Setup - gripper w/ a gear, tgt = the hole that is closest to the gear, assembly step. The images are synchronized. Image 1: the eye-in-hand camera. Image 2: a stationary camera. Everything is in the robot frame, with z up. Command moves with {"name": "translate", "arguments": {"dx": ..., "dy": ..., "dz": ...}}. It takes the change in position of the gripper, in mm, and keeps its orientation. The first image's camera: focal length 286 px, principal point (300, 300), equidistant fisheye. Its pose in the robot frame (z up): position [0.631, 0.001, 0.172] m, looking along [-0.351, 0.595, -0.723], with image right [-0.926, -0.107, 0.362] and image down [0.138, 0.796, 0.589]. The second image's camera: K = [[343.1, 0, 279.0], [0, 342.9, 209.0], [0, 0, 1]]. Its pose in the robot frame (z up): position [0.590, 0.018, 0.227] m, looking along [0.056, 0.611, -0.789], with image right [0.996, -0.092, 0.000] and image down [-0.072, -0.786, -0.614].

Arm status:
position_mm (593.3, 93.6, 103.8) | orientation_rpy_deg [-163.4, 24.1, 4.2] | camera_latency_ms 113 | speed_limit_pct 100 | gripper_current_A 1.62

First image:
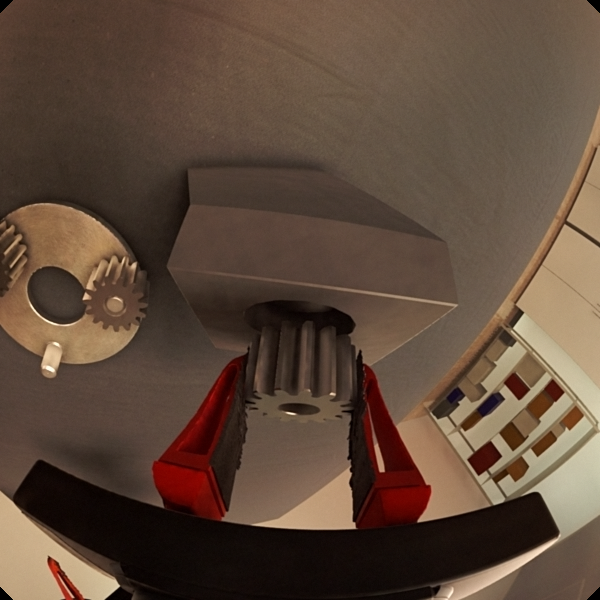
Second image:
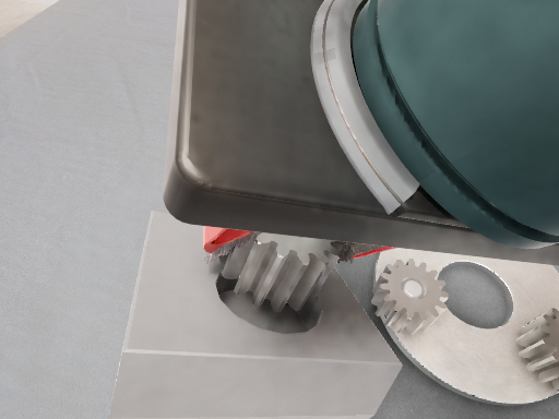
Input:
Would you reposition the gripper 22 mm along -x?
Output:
{"name": "translate", "arguments": {"dx": -22.0, "dy": 0.0, "dz": 0.0}}
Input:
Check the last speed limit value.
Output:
100%
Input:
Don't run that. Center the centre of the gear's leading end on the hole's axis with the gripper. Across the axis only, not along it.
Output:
{"name": "translate", "arguments": {"dx": 3.0, "dy": -2.6, "dz": 0.2}}
